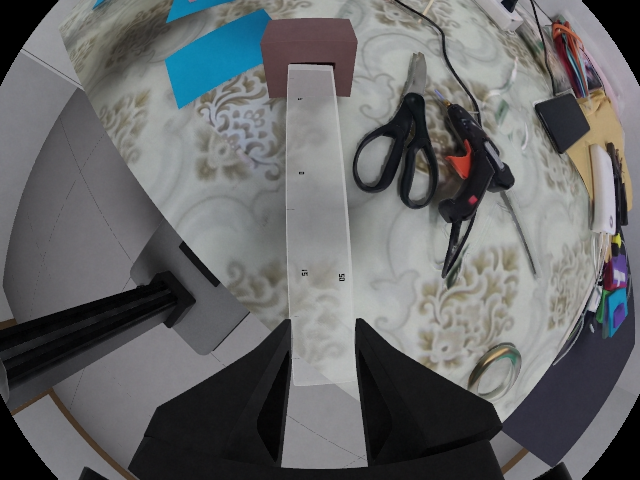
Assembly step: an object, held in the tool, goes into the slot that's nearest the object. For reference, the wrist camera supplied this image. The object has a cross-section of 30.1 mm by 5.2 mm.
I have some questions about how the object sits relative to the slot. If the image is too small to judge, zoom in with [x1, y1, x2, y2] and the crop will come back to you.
[240, 30, 400, 190]
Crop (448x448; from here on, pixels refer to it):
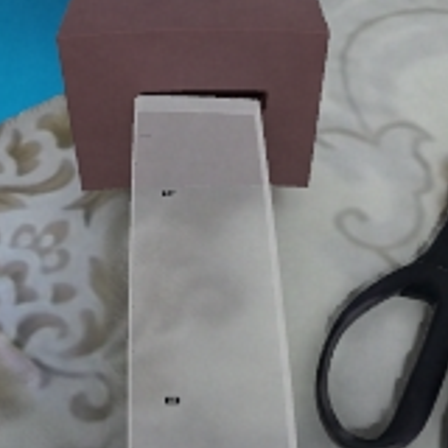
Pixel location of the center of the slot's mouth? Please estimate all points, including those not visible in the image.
(204, 100)
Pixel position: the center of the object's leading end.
(196, 103)
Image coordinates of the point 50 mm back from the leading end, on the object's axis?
(203, 251)
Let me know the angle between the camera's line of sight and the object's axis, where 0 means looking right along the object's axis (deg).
39°
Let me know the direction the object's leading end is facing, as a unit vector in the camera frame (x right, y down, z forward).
[-0.05, -0.98, 0.18]
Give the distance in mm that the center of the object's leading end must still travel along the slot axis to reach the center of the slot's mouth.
2 mm
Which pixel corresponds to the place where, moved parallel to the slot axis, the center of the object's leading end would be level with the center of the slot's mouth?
(196, 100)
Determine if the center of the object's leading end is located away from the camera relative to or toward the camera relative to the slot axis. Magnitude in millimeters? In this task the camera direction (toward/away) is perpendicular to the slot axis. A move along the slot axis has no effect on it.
0 mm
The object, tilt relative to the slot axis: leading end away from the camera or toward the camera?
Toward
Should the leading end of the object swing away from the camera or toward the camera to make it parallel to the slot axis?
Away
